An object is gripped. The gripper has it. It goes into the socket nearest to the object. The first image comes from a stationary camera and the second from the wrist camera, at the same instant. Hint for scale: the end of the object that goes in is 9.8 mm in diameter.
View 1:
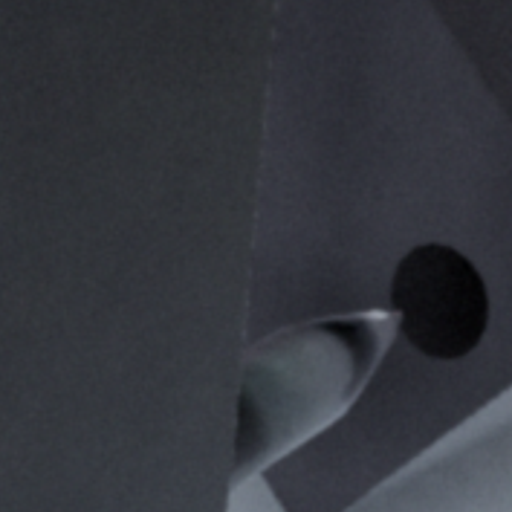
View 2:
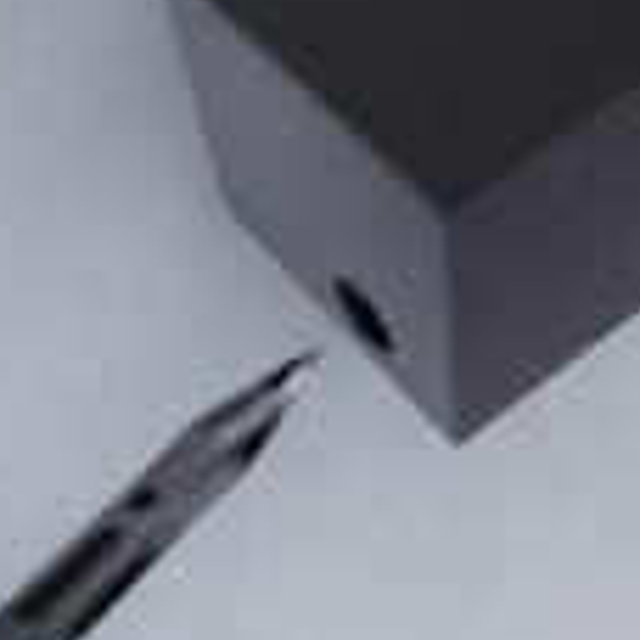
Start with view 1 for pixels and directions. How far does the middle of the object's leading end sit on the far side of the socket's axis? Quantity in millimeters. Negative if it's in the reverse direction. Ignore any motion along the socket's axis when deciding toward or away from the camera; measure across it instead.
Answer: -0.3
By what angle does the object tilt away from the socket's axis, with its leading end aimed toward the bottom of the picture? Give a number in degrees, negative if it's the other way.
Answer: -6
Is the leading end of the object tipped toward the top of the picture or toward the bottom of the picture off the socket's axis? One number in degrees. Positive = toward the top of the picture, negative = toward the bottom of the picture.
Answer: 6
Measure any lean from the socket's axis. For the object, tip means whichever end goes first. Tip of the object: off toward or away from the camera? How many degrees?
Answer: Away, 8°
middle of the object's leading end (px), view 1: x=399, y=316
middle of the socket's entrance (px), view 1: x=438, y=302
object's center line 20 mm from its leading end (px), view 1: x=300, y=379
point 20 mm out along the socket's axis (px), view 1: x=319, y=348
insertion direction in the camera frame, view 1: [0.65, -0.32, 0.69]
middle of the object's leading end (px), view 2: x=321, y=347
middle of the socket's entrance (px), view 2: x=363, y=315
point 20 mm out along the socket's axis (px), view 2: x=243, y=399
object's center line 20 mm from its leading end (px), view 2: x=213, y=452
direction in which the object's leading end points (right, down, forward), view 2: [0.71, -0.69, 0.14]
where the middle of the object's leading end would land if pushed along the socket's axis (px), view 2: x=364, y=316
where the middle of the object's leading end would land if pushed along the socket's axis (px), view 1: x=440, y=300
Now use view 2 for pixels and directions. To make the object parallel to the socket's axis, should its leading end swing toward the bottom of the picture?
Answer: yes
